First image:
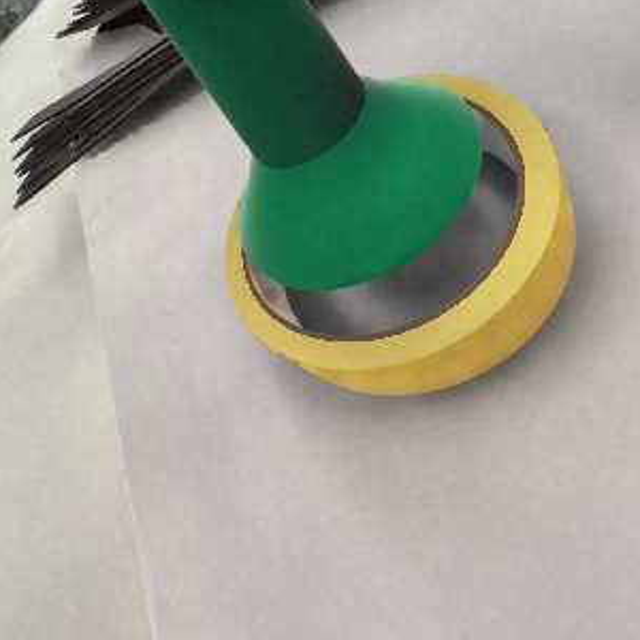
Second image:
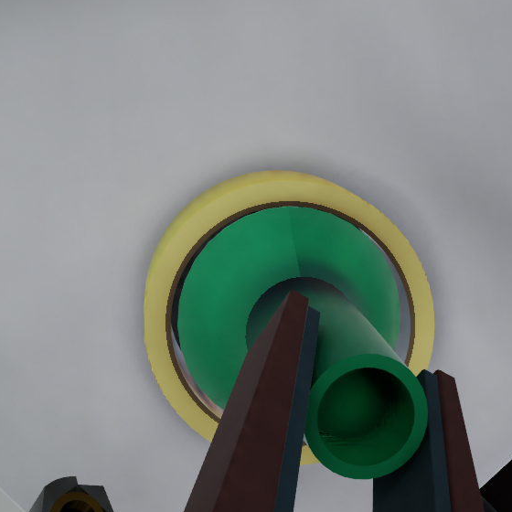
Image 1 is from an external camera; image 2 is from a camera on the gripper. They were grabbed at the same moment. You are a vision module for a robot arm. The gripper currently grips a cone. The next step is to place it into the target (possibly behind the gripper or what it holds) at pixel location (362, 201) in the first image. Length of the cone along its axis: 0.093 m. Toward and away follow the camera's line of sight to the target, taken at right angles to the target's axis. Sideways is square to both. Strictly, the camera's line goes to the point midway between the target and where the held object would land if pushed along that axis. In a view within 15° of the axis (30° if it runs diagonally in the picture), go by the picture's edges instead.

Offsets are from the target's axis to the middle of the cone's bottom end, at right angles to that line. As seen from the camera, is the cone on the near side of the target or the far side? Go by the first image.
far
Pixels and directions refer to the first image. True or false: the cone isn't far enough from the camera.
False
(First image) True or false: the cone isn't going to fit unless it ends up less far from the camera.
True
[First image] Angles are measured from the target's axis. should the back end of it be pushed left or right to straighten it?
left
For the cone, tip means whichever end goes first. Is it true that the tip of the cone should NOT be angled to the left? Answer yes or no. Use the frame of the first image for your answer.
yes
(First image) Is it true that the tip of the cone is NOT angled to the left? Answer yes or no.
no
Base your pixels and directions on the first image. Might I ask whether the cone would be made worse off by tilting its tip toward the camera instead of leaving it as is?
Yes
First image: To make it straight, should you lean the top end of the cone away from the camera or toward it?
toward
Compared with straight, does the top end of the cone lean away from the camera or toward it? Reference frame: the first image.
away
